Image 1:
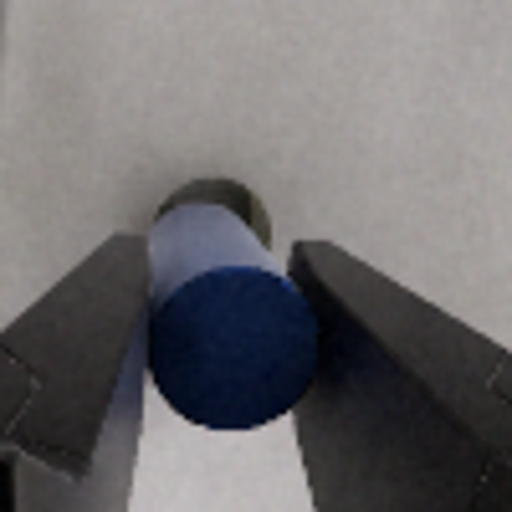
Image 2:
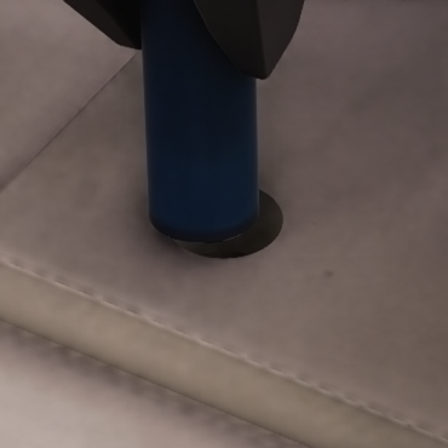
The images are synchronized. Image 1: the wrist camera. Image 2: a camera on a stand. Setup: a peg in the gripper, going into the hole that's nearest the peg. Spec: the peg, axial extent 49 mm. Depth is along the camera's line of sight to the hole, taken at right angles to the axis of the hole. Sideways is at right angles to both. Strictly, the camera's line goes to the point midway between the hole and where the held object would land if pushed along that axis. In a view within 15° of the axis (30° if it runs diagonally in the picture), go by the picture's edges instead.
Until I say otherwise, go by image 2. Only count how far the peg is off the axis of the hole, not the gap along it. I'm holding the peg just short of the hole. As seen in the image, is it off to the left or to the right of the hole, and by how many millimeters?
To the left, 2.9 mm

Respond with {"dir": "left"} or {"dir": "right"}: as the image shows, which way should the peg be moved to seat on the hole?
{"dir": "right"}

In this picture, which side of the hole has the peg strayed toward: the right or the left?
It has strayed toward the left.

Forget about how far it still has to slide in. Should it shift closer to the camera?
No

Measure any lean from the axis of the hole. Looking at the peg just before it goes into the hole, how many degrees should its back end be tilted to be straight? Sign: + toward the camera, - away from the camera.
+8°
